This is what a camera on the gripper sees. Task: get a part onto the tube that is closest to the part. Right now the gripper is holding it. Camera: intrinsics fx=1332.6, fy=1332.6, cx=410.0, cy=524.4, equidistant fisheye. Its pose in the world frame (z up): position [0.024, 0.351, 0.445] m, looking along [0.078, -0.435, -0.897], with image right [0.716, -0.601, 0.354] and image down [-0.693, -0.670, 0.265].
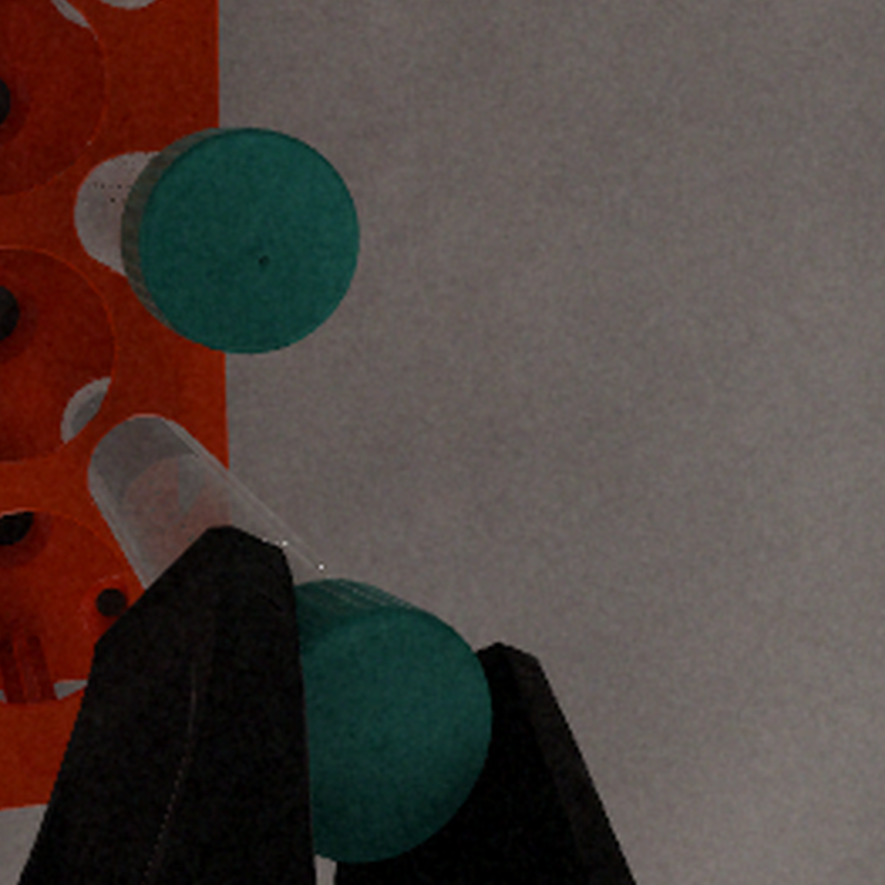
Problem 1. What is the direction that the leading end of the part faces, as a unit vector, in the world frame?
[-0.18, 0.02, -0.98]

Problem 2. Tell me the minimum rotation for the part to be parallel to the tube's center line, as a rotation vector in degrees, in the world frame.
[-1, -10, 0]

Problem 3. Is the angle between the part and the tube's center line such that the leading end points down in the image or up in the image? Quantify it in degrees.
down, 6 degrees

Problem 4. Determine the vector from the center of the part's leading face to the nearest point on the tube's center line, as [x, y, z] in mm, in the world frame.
[0.3, 0.3, 0.0]

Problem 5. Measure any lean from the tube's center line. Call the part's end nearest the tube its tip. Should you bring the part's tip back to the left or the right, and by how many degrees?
The right, 8°

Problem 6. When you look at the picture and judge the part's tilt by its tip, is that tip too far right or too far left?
The tip is too far left.

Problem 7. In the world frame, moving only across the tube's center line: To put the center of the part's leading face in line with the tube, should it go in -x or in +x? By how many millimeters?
0 mm
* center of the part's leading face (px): [322, 703]
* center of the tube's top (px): [258, 615]
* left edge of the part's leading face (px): [201, 727]
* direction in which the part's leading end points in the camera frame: [-0.49, -0.15, 0.86]
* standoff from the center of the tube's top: 21 mm
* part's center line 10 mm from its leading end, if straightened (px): [360, 753]
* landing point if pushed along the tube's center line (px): [257, 619]
